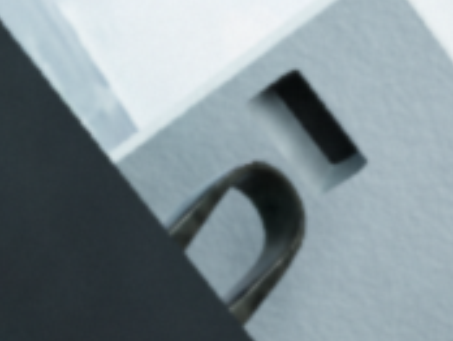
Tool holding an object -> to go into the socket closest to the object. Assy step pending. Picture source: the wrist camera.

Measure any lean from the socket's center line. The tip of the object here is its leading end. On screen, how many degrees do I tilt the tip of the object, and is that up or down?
14°, down
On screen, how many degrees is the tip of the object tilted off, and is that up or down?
14°, up
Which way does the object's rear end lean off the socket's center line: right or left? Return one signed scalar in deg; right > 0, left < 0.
-13
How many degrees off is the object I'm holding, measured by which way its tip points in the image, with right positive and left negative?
13°
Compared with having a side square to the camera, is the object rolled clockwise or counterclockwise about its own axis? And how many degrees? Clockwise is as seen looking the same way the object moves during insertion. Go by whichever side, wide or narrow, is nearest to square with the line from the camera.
Clockwise, 17 degrees
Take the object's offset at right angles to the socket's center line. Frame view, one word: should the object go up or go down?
up
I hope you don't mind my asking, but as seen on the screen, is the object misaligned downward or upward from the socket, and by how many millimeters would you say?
Downward, 1 mm
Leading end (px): [274, 189]
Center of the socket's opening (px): [306, 134]
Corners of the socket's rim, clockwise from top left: [243, 104], [295, 66], [370, 164], [316, 199]
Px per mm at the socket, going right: 5.8
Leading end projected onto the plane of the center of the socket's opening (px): [307, 138]
